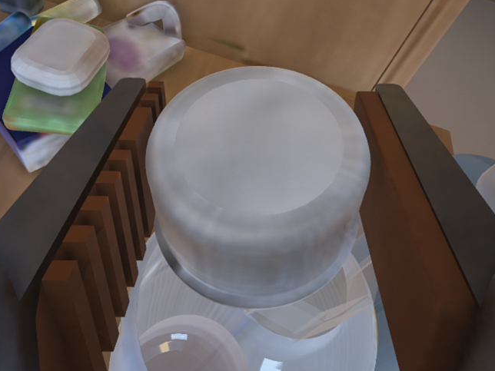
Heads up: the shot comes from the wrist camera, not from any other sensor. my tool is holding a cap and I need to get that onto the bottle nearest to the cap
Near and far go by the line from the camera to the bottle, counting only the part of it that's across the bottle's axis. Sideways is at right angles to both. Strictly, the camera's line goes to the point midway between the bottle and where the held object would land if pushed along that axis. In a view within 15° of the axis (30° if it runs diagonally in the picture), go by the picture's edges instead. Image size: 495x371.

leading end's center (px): (257, 205)
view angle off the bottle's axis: 32 degrees
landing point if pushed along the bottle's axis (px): (247, 222)
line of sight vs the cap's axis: 28 degrees
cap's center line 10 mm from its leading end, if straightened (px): (276, 171)
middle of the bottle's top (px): (318, 241)
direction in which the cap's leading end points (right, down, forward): [-0.05, 0.65, 0.76]
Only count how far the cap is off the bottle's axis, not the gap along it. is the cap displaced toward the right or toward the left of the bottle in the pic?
toward the left
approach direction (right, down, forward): [-0.29, 0.62, 0.73]
